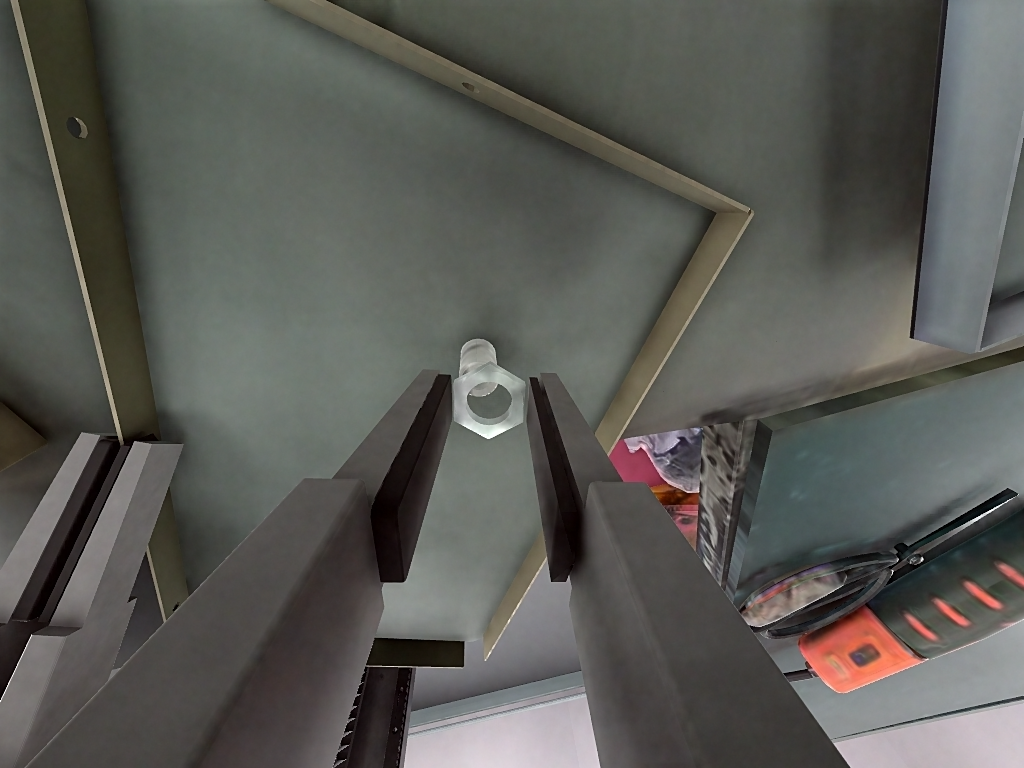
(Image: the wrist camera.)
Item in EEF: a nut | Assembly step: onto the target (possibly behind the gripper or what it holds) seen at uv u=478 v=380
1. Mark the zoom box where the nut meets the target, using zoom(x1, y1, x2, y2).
zoom(430, 330, 560, 460)
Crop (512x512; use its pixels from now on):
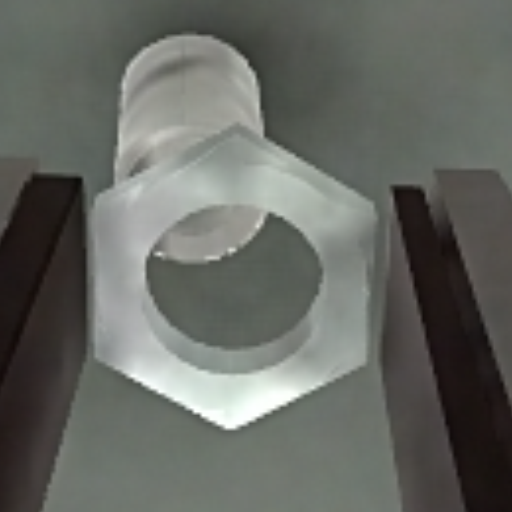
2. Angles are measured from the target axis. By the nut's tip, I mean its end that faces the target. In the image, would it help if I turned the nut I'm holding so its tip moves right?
No
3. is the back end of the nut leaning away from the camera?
no
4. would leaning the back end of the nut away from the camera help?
yes
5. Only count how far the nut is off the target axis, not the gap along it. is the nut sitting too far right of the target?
yes
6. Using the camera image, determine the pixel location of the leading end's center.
(234, 269)
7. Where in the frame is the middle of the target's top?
(192, 200)
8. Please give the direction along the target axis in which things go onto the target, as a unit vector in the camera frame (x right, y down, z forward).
[-0.10, -0.49, 0.87]
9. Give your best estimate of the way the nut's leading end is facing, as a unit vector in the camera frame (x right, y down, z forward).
[-0.05, -0.34, 0.94]
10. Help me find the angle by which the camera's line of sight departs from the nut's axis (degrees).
22.3°
